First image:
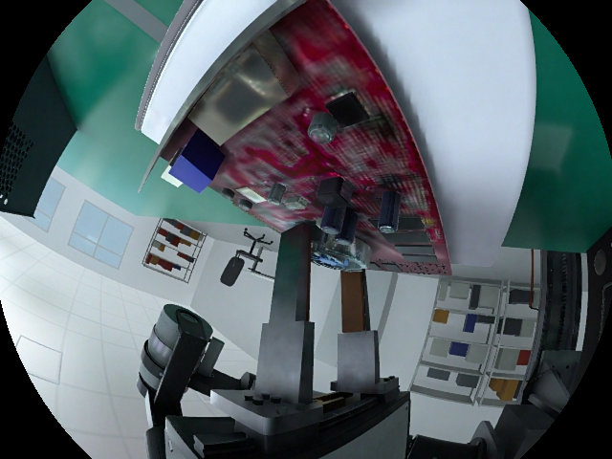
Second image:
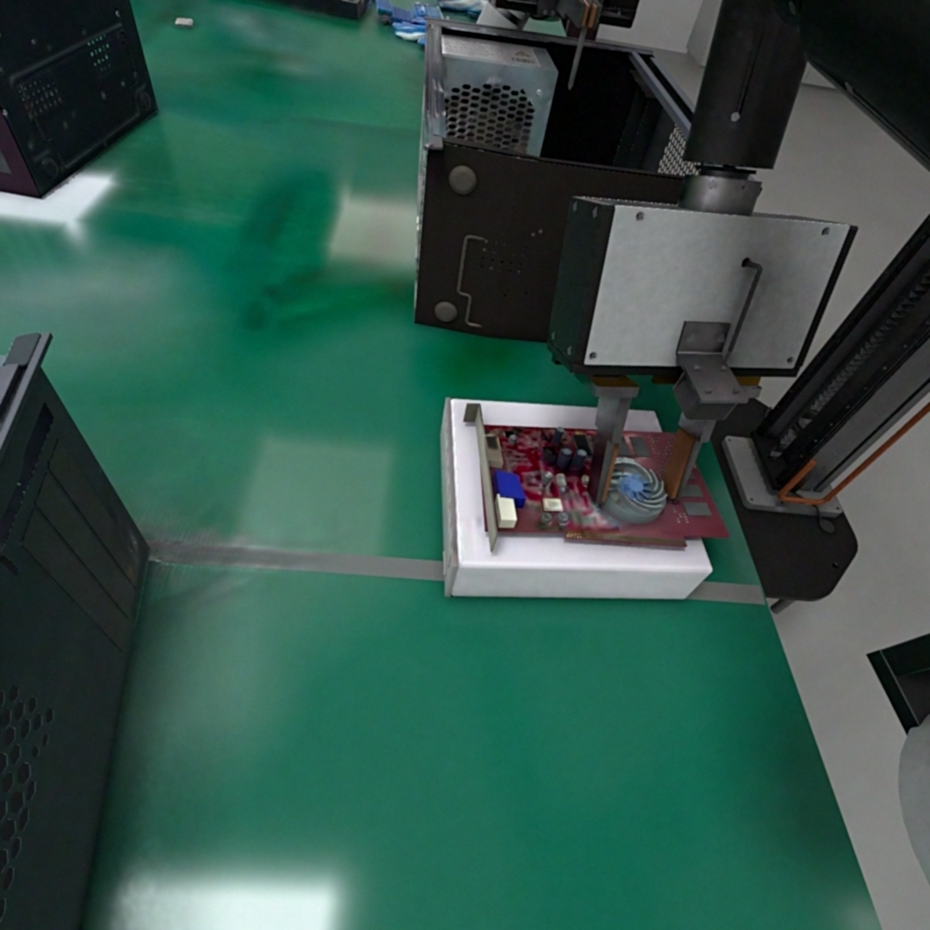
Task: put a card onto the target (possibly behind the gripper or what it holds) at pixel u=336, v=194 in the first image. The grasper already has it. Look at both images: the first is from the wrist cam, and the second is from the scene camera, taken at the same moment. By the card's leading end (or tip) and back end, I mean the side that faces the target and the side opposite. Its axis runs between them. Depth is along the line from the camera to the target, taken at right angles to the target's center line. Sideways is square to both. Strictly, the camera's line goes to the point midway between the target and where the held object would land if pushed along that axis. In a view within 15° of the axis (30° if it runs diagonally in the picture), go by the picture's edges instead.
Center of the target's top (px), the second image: (568, 476)
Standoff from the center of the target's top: 6.0 mm
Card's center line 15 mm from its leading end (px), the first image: (325, 251)
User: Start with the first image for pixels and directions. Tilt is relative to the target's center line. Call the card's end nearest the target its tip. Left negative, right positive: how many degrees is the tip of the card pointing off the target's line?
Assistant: -2°
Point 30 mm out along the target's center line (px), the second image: (580, 448)
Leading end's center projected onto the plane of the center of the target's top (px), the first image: (335, 211)
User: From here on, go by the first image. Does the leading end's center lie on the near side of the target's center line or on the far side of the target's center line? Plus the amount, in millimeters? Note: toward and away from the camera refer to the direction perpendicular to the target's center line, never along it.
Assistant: Far side, 16.8 mm
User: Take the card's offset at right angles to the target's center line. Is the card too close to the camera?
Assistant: No.
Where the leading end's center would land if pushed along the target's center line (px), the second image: (589, 487)
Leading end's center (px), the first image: (332, 222)
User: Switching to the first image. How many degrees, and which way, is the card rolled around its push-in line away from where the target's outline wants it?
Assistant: 3° counterclockwise.
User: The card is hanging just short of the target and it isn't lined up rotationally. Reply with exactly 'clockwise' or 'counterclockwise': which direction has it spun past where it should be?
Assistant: counterclockwise
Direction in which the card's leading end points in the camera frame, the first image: [0.27, -0.91, 0.31]
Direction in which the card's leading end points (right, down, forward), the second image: [-0.14, 0.66, 0.74]
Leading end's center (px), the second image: (592, 481)
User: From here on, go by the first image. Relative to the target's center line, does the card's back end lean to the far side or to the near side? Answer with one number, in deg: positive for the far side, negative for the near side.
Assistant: -1
